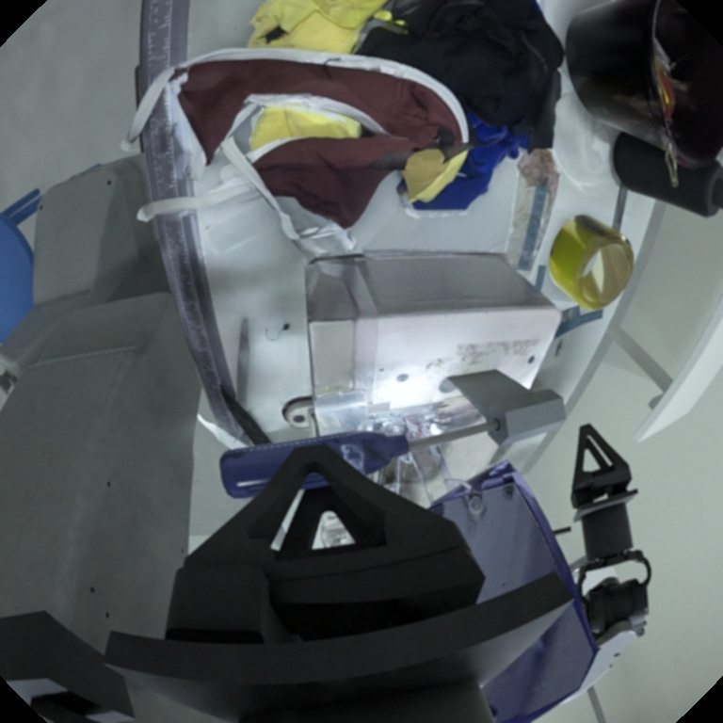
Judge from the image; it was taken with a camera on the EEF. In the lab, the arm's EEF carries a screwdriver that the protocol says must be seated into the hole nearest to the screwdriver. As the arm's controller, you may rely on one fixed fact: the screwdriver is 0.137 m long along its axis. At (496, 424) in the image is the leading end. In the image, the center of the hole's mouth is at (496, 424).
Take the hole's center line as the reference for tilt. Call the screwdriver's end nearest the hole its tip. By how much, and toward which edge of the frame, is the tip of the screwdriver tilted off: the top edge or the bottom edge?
2° toward the top edge
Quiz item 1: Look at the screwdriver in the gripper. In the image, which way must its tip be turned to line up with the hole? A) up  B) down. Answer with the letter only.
B
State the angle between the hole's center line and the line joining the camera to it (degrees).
58 deg
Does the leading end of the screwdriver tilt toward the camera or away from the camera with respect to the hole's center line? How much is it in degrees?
away, 2 deg
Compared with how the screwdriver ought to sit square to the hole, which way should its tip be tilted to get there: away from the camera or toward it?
Toward it
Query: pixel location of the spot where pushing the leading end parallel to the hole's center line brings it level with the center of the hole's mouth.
(498, 423)
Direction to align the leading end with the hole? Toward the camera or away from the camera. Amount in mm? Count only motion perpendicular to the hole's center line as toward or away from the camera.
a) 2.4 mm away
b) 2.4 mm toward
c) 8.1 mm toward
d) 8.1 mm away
a
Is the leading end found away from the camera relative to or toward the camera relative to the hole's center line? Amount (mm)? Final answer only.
toward, 2.4 mm
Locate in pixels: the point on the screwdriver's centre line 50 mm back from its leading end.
(410, 446)
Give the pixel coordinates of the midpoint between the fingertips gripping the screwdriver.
(316, 465)
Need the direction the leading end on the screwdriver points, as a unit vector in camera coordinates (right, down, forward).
[0.96, -0.14, 0.23]
